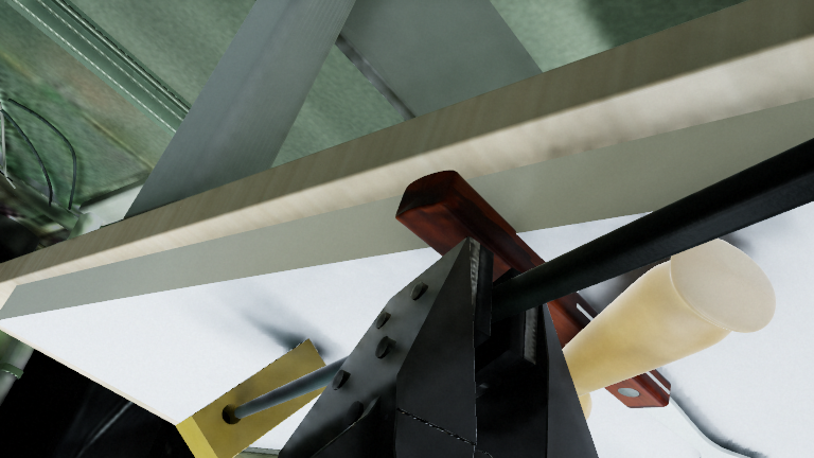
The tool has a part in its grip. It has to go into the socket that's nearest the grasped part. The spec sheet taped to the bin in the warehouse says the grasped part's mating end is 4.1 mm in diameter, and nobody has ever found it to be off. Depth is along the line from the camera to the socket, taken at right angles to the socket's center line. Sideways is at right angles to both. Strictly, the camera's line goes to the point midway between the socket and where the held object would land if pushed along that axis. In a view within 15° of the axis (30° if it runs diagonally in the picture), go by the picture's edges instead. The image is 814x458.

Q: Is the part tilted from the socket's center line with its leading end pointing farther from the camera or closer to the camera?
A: Closer

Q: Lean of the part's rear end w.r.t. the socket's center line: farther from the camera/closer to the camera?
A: Farther

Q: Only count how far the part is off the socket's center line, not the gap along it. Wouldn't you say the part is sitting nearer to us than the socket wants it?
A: No

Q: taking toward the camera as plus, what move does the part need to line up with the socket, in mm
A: +2.1 mm
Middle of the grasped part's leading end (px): (238, 412)
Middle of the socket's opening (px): (232, 414)
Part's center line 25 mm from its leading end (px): (268, 400)
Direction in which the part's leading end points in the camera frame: [-0.53, 0.34, 0.78]
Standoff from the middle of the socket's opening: 0.1 mm
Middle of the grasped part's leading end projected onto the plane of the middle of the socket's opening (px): (238, 412)
